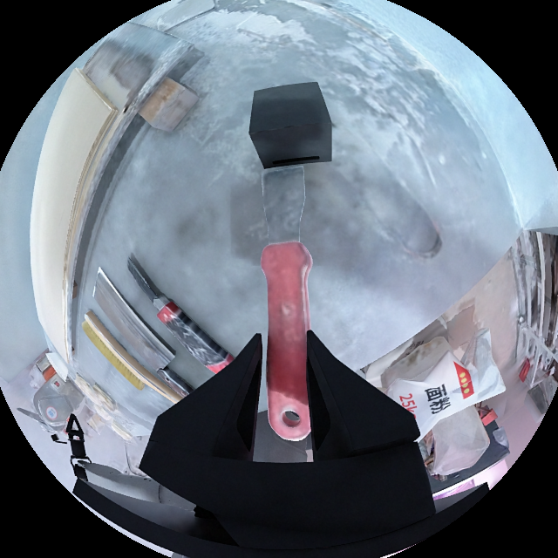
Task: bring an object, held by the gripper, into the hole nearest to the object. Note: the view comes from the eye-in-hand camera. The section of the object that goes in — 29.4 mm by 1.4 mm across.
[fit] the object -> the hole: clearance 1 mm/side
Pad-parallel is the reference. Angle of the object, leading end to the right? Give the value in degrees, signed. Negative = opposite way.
-2
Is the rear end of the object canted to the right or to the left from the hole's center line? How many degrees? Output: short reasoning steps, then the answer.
Leading end at (281, 169)
50 mm back along its center line: (285, 237)
If it were straight, that would be at (284, 235)
The difference has a component of 0.8 px to the right
At about 1.73 px/mm, that's 0.8 / 1.73 = 0.5 mm
Its rear end leans asin(0.5 / 50) = 1° that way, so its leading end points to the left
So: right, 1 degree
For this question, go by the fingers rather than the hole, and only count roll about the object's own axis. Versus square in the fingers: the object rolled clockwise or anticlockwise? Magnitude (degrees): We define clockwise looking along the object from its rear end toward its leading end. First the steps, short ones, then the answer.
Across its leading end, its midline runs from (262, 173) to (302, 165)
Square in the fingers, that would run from (260, 170) to (303, 168)
So it's rolled about 17° anticlockwise
So: anticlockwise, 17 degrees
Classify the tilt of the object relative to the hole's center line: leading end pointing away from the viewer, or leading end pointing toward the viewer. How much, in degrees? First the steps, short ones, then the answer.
If it were straight, the object would be seen about 49° from end-on
It's seen about 51° from end-on
Its rear end leans 51 - 49 = 2° away from the viewer, so its leading end points toward the viewer
So: toward, 2 degrees
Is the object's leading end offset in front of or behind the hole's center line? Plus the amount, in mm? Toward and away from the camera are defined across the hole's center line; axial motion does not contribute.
behind, 5.8 mm
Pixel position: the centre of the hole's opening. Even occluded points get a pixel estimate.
(295, 159)
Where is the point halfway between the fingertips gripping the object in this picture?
(283, 340)
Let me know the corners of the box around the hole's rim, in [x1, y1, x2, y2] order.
[272, 156, 319, 163]
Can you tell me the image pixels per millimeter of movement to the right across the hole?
1.5
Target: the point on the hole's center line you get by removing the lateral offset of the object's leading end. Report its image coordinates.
(296, 163)
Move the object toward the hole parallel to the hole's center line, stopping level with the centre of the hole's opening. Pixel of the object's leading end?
(281, 166)
